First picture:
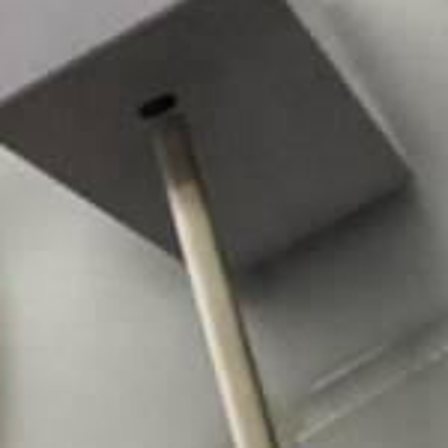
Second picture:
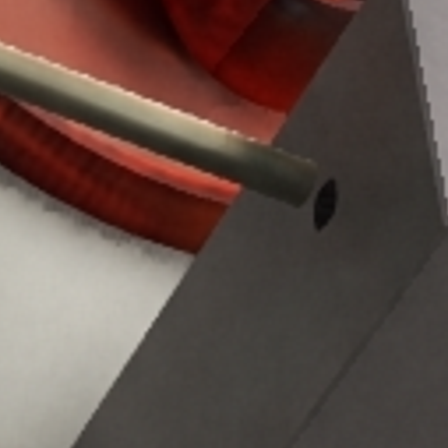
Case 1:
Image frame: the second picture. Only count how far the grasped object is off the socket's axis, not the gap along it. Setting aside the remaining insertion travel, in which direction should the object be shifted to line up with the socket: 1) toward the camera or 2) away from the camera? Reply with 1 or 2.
2
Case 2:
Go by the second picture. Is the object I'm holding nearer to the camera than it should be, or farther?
It's nearer than it should be.
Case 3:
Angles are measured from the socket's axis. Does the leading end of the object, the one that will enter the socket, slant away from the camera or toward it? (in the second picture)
toward
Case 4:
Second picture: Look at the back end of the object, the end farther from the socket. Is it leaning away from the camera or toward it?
Away
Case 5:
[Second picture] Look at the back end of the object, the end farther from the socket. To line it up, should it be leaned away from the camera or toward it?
Toward it
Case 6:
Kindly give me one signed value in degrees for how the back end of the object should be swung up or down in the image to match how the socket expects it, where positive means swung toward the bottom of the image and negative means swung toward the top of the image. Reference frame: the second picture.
+6°
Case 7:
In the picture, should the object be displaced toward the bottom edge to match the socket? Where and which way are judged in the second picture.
Yes
